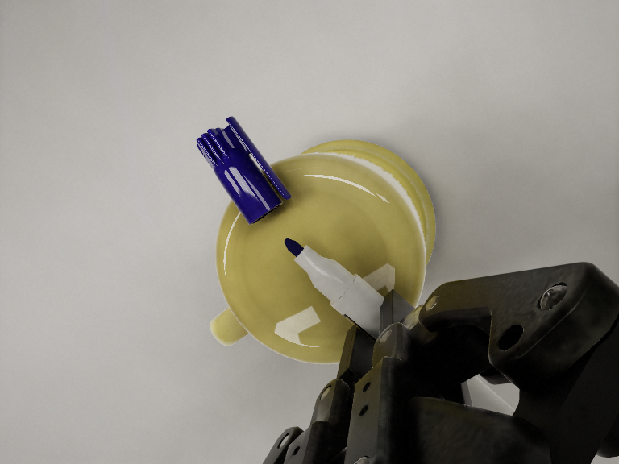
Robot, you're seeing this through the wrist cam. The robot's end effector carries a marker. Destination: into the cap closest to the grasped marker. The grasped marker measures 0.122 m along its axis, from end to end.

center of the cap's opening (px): [266, 214]
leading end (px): [284, 239]
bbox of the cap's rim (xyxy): [252, 204, 280, 223]
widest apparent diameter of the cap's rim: 34 px
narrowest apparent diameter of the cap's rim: 2 px
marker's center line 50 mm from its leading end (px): [386, 326]
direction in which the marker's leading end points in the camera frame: [-0.76, -0.65, -0.06]
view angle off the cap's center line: 87 degrees
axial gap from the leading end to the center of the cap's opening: 11.8 mm
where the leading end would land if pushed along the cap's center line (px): [266, 212]
